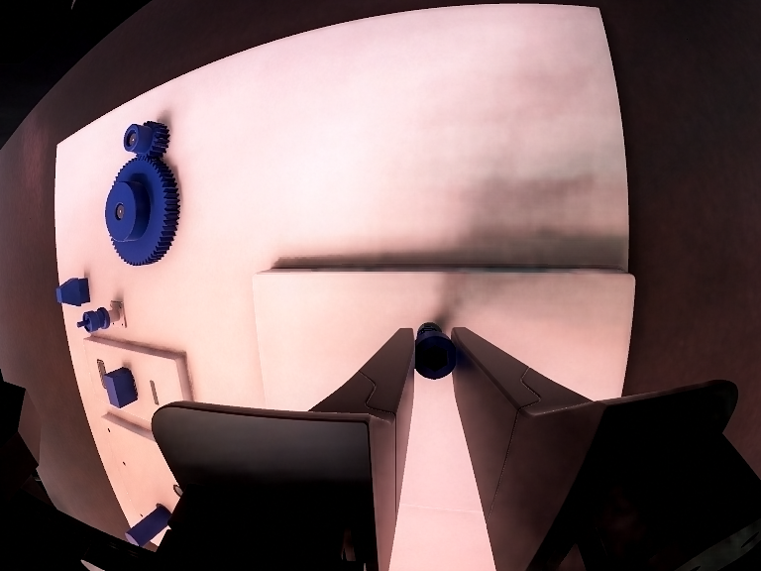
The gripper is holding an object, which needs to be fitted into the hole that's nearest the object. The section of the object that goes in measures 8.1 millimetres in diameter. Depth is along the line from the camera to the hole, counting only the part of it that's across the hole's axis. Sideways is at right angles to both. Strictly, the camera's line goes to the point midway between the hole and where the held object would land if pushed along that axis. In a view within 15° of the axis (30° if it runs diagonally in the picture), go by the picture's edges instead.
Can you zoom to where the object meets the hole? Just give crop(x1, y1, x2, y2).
crop(370, 290, 470, 390)
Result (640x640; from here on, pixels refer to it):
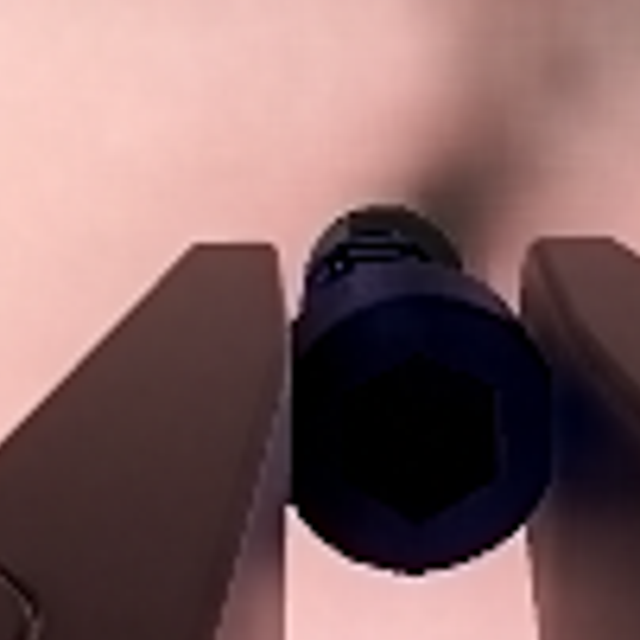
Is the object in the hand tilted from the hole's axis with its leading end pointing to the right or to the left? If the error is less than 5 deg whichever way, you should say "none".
Left
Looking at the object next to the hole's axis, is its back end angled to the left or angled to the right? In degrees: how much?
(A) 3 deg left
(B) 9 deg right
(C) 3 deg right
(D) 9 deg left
B
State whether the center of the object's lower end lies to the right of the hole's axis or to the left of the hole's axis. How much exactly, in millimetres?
Left, 0.1 mm
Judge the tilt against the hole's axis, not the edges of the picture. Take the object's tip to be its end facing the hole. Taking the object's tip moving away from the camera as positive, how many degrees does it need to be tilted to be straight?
-10°
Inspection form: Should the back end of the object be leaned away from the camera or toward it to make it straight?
The back end should be leaned 10° away from the camera.
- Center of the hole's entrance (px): [384, 285]
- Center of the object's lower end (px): [372, 303]
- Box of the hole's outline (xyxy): [308, 207, 462, 362]
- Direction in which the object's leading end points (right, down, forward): [0.06, -0.06, 1.00]
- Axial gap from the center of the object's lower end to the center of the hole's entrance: 3.4 mm
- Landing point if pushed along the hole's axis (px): [382, 286]
